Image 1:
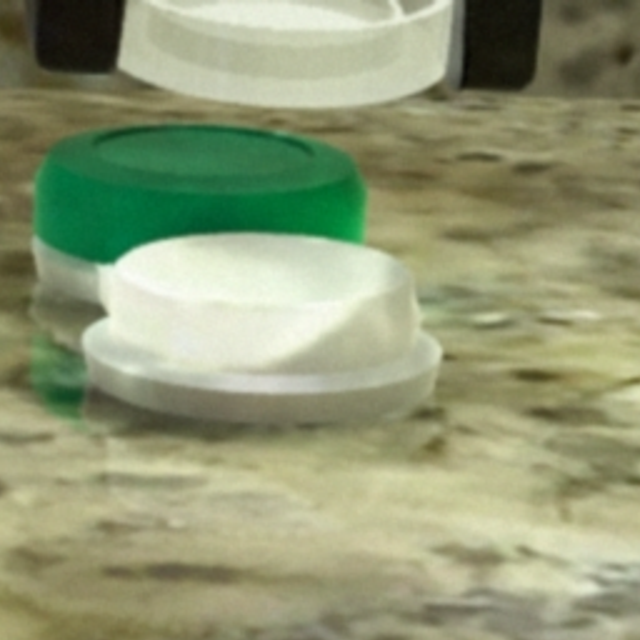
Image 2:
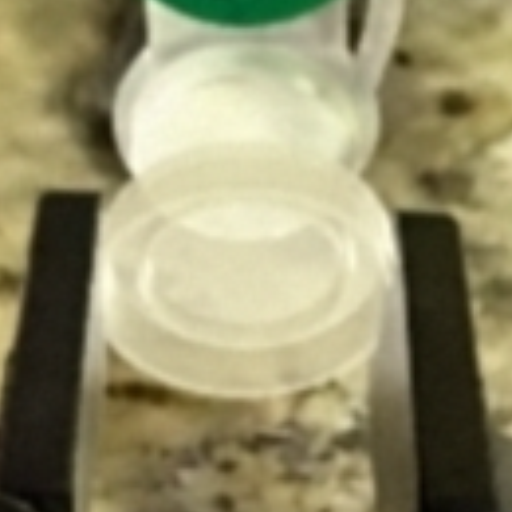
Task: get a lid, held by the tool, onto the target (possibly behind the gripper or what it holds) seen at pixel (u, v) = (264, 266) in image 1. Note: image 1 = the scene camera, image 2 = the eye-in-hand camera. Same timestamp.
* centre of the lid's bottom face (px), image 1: [274, 50]
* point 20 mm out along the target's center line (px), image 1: [273, 46]
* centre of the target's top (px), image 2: [244, 158]
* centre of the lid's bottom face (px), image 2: [245, 251]
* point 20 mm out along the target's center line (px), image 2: [241, 267]
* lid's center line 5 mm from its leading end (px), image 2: [244, 285]
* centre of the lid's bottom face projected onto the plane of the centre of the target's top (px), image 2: [248, 147]
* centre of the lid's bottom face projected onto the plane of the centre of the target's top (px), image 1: [266, 262]
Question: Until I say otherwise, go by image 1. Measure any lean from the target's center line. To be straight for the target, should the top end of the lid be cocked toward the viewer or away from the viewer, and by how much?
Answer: Away from the viewer, 6°
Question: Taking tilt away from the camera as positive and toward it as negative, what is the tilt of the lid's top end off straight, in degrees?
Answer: -6°
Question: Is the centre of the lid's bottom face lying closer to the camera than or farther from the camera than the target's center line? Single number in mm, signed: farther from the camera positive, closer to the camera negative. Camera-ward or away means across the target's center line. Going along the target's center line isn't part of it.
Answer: 1.7
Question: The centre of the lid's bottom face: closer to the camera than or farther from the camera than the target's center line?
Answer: farther
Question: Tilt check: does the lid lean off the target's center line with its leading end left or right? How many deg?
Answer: 1° left
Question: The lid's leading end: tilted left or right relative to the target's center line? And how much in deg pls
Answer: 1° left
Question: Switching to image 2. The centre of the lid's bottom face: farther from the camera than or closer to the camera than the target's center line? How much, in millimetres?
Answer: 1.7 mm closer
